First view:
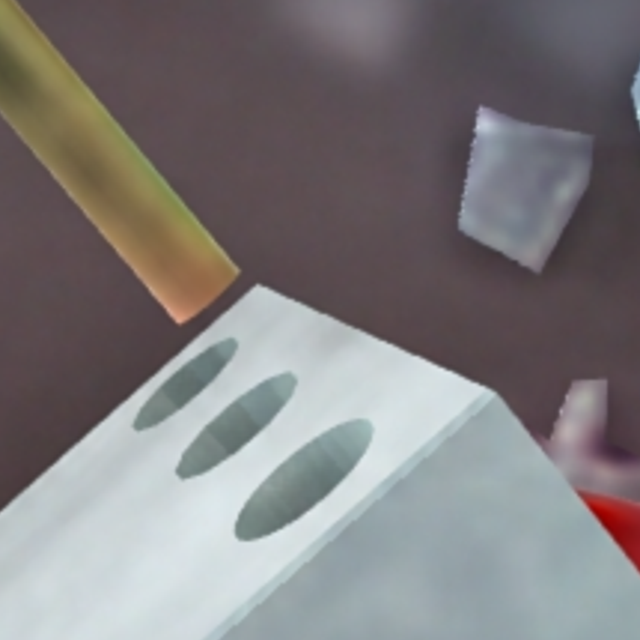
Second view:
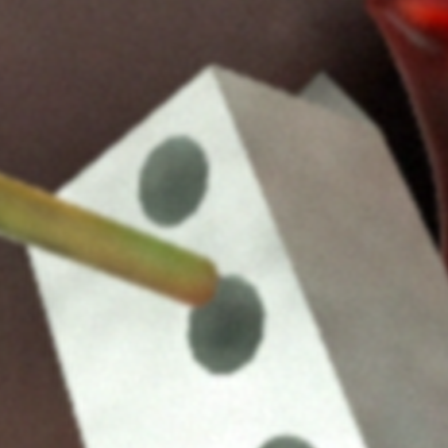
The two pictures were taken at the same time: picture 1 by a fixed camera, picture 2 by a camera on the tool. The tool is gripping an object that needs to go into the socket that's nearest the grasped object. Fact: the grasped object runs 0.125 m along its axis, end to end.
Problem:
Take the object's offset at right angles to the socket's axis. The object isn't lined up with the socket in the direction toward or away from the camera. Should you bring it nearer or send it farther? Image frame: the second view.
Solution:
Farther

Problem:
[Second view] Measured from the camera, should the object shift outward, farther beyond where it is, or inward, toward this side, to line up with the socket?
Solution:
Outward

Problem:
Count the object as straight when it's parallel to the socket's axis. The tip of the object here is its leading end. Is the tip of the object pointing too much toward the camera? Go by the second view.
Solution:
Yes

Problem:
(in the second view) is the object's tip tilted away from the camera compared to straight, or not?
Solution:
no

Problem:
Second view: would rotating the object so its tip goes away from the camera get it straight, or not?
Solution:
yes

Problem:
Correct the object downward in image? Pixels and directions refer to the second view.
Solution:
Yes

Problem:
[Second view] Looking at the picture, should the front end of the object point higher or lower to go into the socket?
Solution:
higher

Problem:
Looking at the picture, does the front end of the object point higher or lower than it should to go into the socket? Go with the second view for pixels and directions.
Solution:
lower
